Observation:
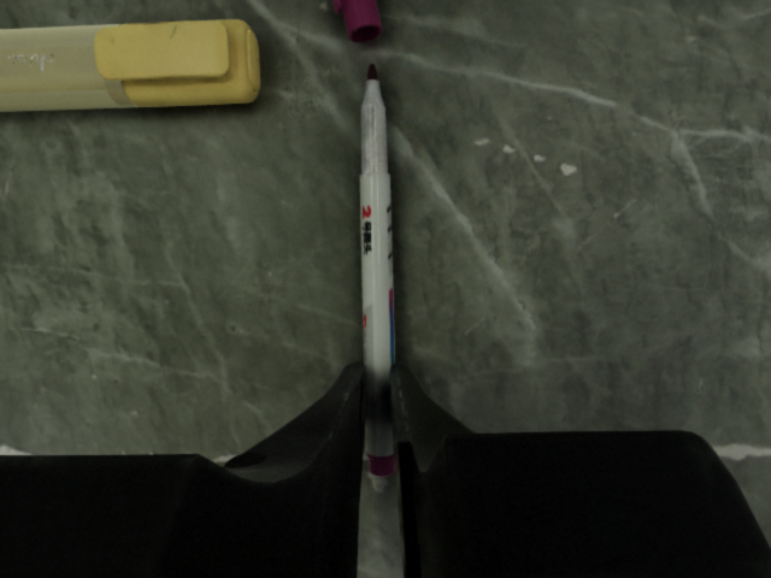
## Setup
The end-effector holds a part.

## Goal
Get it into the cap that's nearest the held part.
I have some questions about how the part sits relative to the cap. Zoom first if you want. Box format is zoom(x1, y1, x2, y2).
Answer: zoom(290, 0, 470, 180)
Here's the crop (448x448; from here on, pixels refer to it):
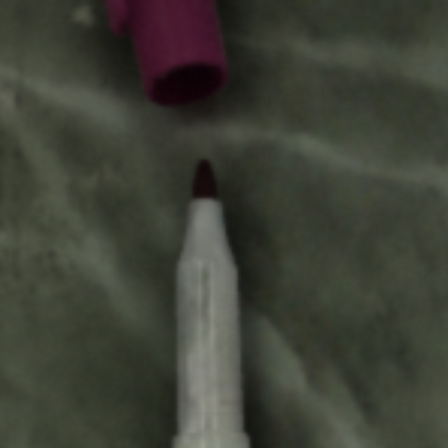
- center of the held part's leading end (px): (203, 159)
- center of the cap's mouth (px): (187, 85)
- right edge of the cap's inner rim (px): (223, 75)
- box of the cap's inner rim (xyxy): [151, 64, 223, 104]
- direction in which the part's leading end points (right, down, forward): [-0.02, -1.00, -0.08]
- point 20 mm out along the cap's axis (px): (223, 247)
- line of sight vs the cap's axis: 66 degrees
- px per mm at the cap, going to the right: 8.0
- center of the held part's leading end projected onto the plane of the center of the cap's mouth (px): (188, 92)
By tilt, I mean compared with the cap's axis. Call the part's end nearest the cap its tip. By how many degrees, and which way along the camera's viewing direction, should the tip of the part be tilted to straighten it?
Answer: 3° toward the camera
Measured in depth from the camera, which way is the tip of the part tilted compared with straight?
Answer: Away from the camera
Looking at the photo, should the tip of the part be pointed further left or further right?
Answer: It should be pointed further left.
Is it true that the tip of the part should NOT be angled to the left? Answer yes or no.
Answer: no
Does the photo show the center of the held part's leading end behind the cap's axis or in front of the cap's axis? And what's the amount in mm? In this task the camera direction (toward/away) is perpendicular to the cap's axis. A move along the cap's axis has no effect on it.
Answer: 2 mm behind
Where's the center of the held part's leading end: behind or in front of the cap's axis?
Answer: behind
